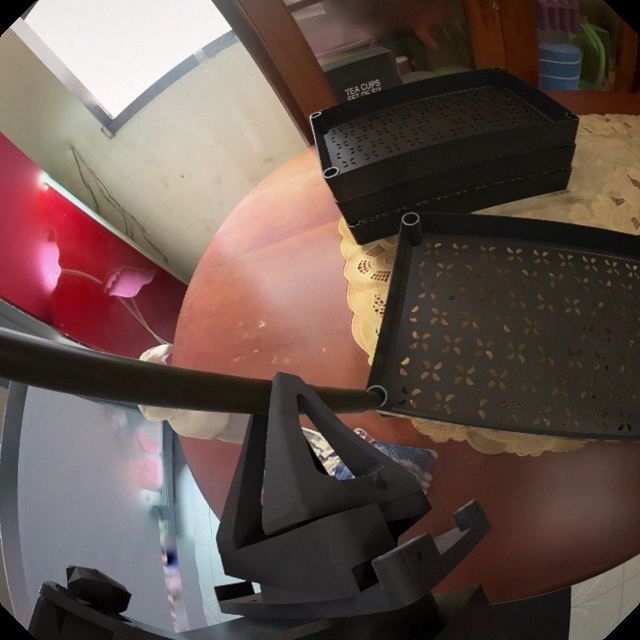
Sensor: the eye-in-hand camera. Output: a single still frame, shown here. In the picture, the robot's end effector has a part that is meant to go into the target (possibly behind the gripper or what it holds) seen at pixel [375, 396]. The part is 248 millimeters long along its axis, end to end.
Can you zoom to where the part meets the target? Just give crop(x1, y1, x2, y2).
crop(300, 370, 400, 470)
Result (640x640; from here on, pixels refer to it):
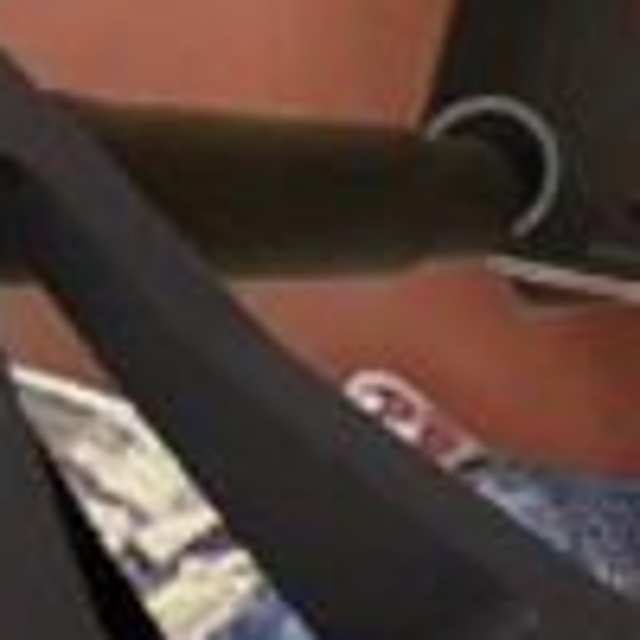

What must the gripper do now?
Tilt the part's back end 21 deg right and 7 deg up in the image, pivoting on its leading end. Move the part 5.2 mm up in the image. Then slide it straight in.

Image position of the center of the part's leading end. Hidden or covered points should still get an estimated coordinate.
(470, 201)

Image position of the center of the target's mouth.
(484, 171)

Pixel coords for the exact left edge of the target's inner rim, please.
(425, 178)

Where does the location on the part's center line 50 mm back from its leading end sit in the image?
(157, 194)

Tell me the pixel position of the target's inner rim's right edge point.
(545, 164)

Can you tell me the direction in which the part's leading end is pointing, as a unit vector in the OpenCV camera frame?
[0.69, 0.22, 0.69]

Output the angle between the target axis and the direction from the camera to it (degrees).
16 deg

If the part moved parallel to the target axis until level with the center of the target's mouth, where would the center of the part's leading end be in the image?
(489, 215)
